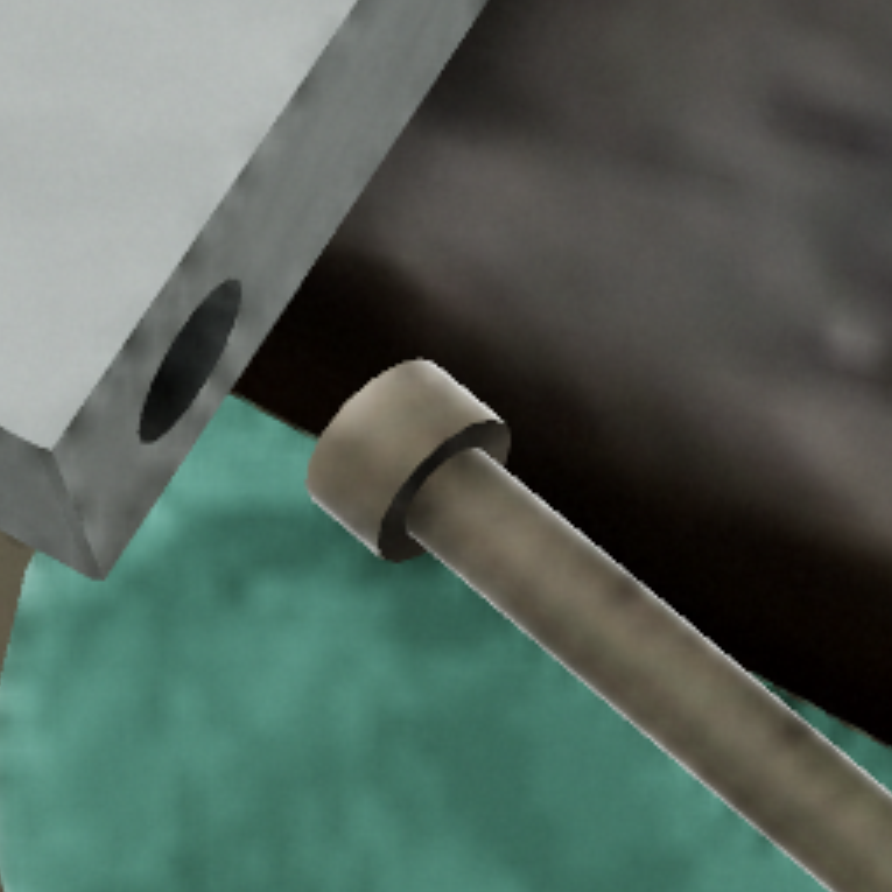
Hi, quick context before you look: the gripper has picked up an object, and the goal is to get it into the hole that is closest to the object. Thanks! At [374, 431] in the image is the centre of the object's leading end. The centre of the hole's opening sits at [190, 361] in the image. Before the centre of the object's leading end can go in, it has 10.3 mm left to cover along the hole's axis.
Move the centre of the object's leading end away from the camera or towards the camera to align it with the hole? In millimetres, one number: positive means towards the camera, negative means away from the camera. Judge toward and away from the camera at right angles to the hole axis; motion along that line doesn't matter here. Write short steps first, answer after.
Leading end at [374, 431], hole at [190, 361]
Gap along the axis ≈ 10.3 mm
Pushed straight in, it lands at [157, 311]
Its miss has a component of 53.7 px towards the camera
Scale that way ≈ 5.96 px/mm
Offset = 53.7 / 5.96 = 9.0 mm
So: -9.0
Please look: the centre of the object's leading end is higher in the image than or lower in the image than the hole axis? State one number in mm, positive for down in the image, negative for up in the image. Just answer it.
-1.2
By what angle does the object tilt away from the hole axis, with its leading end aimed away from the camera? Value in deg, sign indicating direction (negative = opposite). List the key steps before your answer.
If it were straight, the object would be seen about 80° from end-on
It's seen about 66° from end-on
Its back end leans 80 - 66 = 14° towards the camera, so its leading end points away from the camera
So: 14
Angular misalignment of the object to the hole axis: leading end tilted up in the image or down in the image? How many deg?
up, 11°
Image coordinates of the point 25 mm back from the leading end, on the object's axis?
[804, 795]
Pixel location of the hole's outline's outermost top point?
[238, 278]
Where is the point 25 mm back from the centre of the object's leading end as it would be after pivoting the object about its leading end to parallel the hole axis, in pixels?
[880, 711]
